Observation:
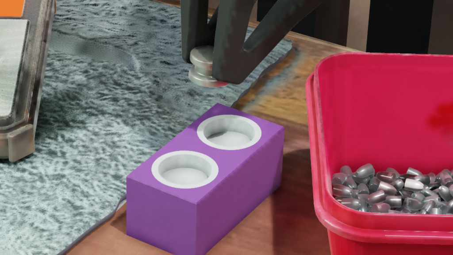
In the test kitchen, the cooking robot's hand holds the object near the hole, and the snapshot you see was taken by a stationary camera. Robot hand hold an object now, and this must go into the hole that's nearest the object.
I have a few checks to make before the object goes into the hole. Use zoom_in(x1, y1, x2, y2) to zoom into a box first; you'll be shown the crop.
zoom_in(130, 50, 280, 200)
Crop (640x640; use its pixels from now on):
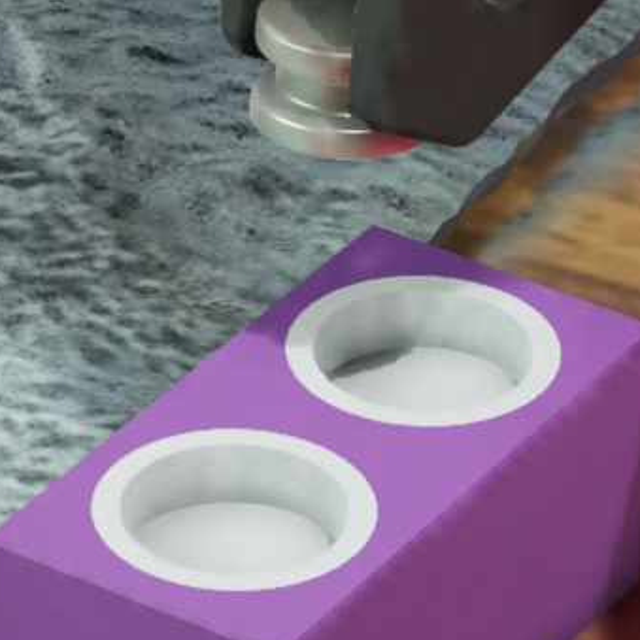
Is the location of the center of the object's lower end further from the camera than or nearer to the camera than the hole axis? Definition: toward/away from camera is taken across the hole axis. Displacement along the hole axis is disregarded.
Further
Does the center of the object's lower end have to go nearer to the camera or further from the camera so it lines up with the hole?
Nearer
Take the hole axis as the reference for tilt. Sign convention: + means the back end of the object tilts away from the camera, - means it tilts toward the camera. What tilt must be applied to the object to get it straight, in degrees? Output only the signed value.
-5
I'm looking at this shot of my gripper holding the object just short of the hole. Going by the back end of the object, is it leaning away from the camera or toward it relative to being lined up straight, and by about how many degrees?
Away from the camera, 5°
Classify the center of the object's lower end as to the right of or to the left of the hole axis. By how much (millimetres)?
Left, 8.4 mm
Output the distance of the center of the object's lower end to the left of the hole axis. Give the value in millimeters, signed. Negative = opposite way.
8.4
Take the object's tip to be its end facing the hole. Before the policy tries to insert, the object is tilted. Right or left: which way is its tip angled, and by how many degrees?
Left, 3 degrees
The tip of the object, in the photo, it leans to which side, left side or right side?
left
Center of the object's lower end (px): (340, 121)
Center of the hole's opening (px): (423, 349)
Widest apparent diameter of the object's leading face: 183 px
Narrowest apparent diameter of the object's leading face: 79 px
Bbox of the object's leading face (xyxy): [248, 82, 432, 162]
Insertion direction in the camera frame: [-0.03, 0.84, 0.54]
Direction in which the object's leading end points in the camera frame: [-0.08, 0.89, 0.46]
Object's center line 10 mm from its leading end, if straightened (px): (343, 28)
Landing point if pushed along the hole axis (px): (334, 325)
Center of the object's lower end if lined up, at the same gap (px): (430, 145)
